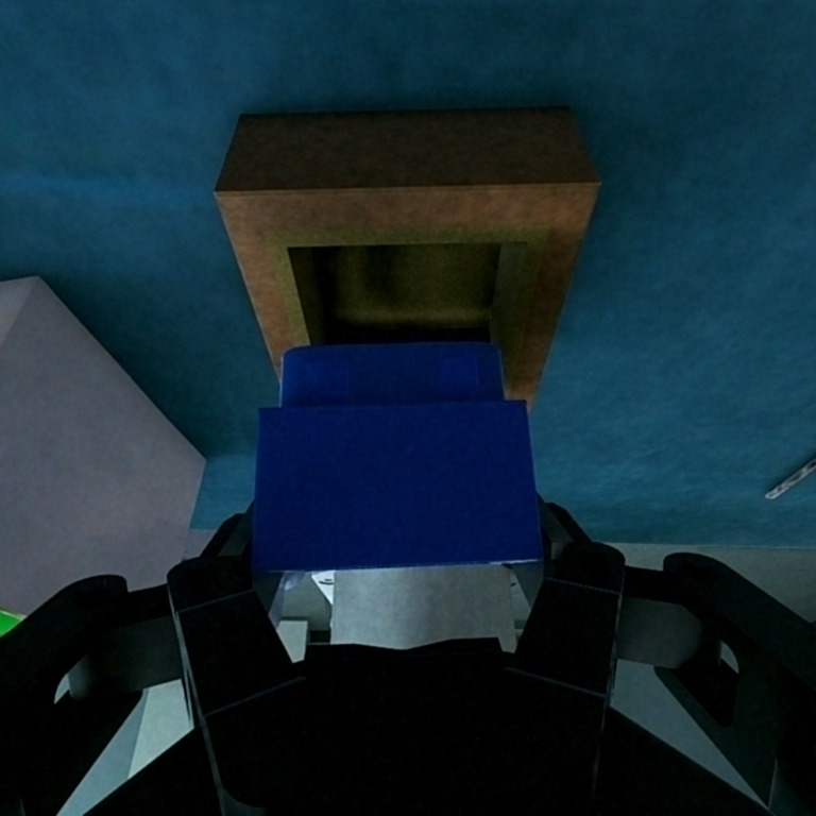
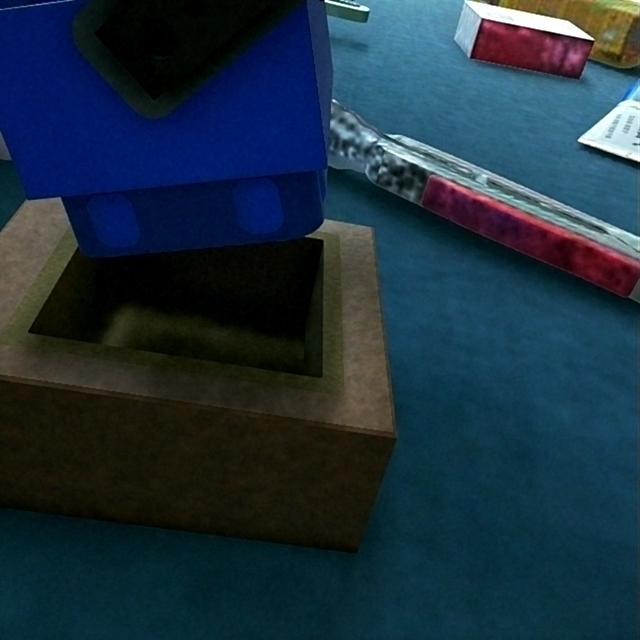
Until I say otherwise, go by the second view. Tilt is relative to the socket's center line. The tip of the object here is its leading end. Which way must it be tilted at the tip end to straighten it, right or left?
left
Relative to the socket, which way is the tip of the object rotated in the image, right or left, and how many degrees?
Right, 18.2 degrees
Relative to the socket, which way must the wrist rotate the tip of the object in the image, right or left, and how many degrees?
Left, 18.2 degrees
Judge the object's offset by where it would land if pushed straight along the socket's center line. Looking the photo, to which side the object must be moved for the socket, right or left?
Left
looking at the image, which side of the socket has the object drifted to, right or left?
right
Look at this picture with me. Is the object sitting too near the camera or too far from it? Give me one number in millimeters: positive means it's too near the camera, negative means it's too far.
-5.4 mm
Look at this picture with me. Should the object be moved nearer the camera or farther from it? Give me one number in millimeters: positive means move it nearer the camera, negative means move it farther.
+5.4 mm
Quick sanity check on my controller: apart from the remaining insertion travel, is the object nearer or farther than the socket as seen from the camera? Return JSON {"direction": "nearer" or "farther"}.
{"direction": "farther"}
